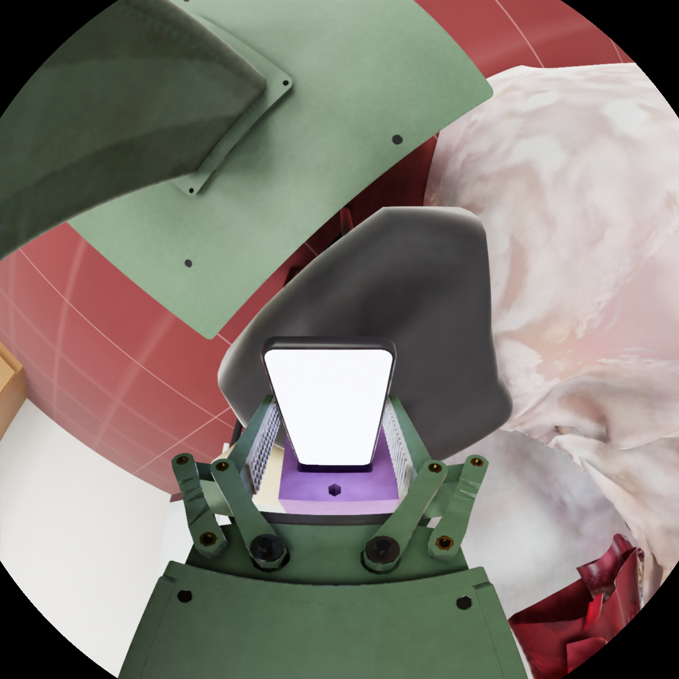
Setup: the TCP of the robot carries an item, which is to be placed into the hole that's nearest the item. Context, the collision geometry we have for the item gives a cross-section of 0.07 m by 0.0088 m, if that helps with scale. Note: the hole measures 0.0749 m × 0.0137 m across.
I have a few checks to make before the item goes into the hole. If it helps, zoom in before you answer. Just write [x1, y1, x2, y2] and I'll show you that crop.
[260, 270, 490, 500]
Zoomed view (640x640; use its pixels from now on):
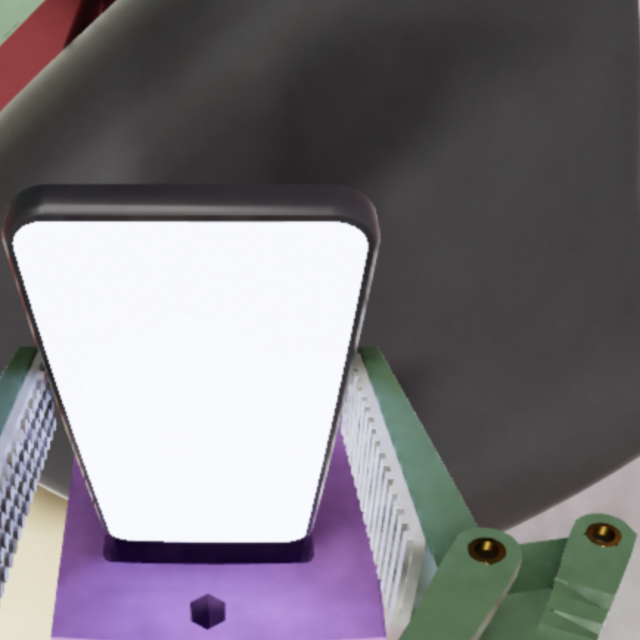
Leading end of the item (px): (208, 533)
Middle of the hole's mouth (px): (208, 547)
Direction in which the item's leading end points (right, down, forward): [0.01, 0.72, 0.70]
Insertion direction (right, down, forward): [0.01, 0.79, 0.62]
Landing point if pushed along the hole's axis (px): (208, 547)
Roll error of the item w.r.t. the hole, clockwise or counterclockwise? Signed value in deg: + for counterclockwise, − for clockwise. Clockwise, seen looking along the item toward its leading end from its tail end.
0
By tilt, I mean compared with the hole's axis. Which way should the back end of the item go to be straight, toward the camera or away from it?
Away from the camera, by 6°.
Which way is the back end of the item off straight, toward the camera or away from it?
Toward the camera, by 6°.
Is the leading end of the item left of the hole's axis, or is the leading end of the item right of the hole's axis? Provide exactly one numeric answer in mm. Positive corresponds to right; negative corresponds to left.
0.2
